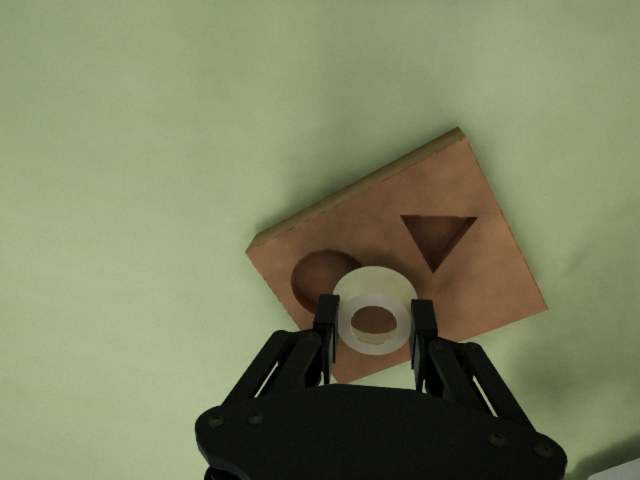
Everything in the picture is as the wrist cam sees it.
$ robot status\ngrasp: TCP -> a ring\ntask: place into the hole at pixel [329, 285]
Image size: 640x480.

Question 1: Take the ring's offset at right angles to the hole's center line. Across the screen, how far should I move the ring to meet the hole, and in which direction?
20.6 mm to the left

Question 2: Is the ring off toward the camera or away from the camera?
toward the camera

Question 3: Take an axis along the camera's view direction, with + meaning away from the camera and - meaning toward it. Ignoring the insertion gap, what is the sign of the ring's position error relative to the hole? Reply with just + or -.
-
